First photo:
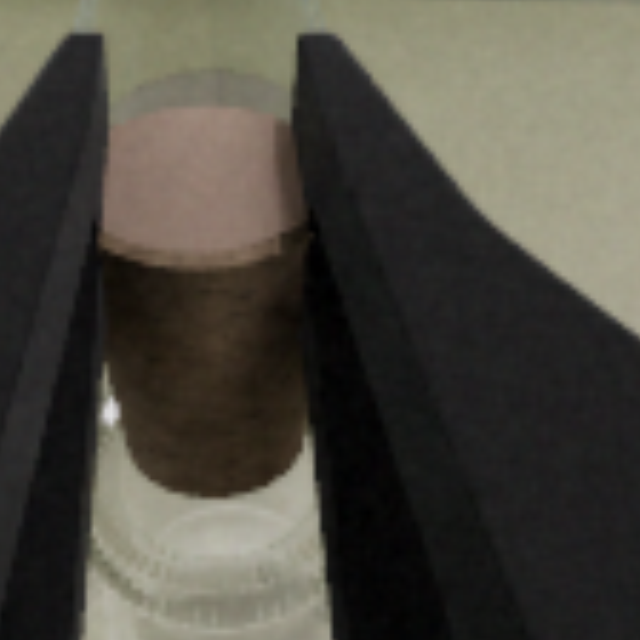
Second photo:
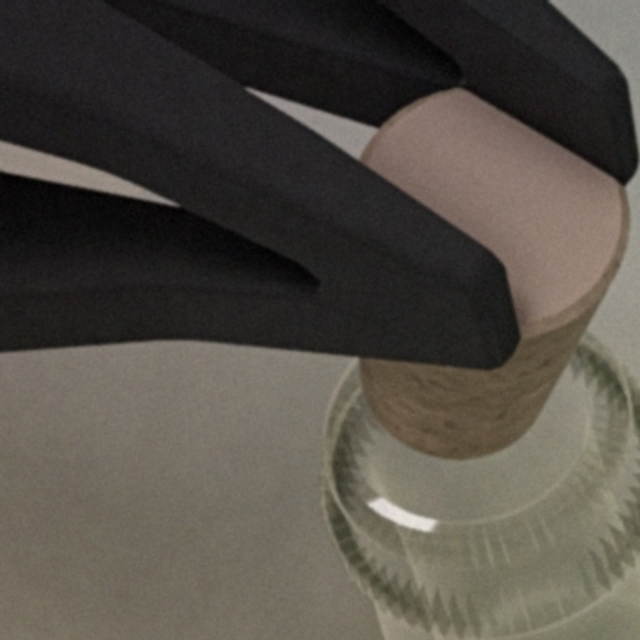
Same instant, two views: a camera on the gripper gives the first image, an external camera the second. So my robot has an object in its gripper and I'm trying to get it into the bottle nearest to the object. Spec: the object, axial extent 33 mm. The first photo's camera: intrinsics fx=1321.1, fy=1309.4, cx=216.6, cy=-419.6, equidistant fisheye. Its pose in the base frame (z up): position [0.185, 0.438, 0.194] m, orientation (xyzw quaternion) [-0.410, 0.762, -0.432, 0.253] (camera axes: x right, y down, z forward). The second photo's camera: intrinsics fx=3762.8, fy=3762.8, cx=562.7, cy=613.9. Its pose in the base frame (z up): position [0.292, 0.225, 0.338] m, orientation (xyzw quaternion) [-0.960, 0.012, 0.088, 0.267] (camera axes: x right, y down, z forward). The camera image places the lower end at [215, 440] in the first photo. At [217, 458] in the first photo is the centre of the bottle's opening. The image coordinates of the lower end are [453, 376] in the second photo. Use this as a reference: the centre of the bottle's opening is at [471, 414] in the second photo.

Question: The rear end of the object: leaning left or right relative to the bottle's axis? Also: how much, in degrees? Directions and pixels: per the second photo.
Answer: 13 deg right
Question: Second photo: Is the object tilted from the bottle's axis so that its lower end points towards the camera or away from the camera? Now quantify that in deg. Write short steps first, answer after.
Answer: Lower end at [453, 376]
30 mm back along its center line: [486, 225]
If it were straight, that would be at [380, 169]
The difference has a component of 74.2 px towards the camera
At about 9.58 px/mm, that's 74.2 / 9.58 = 7.7 mm
Its rear end leans asin(7.7 / 30) = 15° that way, so its lower end points away from the camera
So: 15 deg away
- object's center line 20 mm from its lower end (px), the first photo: [207, 293]
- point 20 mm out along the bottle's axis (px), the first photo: [209, 378]
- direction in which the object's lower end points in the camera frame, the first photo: [0.03, 0.98, 0.18]
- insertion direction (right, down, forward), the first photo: [0.03, 0.87, 0.50]
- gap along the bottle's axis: 5.9 mm
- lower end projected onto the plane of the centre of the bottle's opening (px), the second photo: [467, 413]
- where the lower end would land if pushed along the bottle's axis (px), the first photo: [217, 462]
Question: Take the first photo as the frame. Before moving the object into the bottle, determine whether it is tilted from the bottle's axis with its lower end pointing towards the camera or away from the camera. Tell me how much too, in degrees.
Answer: 20 deg towards
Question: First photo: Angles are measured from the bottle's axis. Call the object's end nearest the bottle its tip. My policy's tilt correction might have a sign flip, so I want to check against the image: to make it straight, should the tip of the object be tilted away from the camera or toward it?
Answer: The tip should be tilted away from the camera.
